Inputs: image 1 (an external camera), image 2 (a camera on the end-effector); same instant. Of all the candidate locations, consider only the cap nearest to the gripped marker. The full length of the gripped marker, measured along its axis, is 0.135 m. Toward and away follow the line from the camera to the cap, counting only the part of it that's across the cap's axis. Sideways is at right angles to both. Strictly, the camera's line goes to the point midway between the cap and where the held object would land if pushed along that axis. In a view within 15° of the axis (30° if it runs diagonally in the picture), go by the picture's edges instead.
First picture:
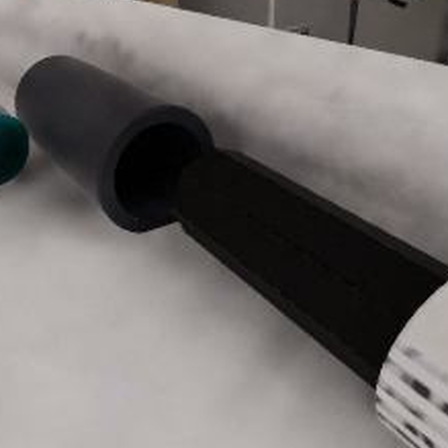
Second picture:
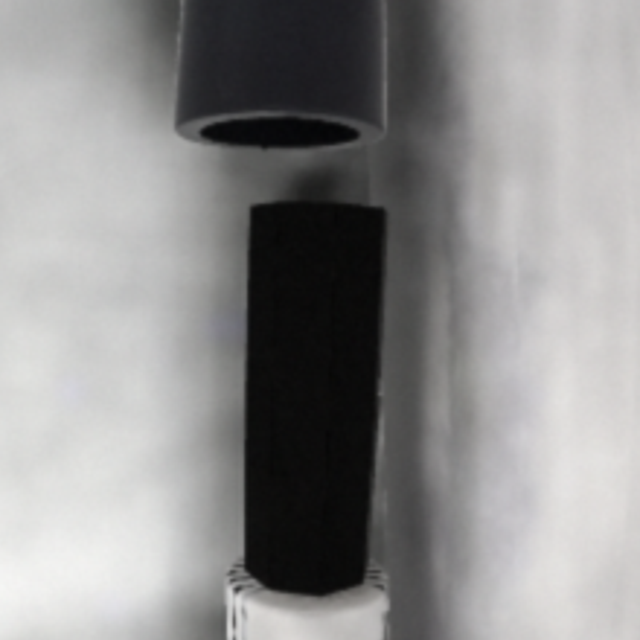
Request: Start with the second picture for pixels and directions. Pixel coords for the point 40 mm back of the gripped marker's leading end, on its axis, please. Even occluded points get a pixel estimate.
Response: [306, 585]

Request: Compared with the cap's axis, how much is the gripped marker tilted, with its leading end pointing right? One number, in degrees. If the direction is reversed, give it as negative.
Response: 0.8

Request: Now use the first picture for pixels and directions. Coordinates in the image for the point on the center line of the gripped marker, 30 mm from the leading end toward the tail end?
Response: [372, 301]

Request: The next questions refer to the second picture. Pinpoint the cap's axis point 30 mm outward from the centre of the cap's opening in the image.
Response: [275, 438]

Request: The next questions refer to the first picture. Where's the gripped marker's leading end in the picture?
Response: [212, 192]

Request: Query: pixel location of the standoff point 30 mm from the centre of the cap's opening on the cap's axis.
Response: [296, 269]

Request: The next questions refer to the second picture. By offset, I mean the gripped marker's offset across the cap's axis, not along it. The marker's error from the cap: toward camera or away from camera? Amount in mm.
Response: Away from camera, 2.3 mm.

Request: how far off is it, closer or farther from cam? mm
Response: farther, 2.3 mm

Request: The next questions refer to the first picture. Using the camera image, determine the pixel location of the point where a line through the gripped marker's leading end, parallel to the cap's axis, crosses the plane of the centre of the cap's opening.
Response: [184, 174]

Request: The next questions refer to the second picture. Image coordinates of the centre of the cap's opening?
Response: [280, 130]

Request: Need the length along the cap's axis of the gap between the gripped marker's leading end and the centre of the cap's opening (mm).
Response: 7.4 mm

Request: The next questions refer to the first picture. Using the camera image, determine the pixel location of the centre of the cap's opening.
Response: [159, 172]

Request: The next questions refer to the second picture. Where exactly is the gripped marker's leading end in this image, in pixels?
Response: [320, 208]

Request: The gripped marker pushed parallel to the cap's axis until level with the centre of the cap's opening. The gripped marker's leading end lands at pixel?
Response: [321, 135]
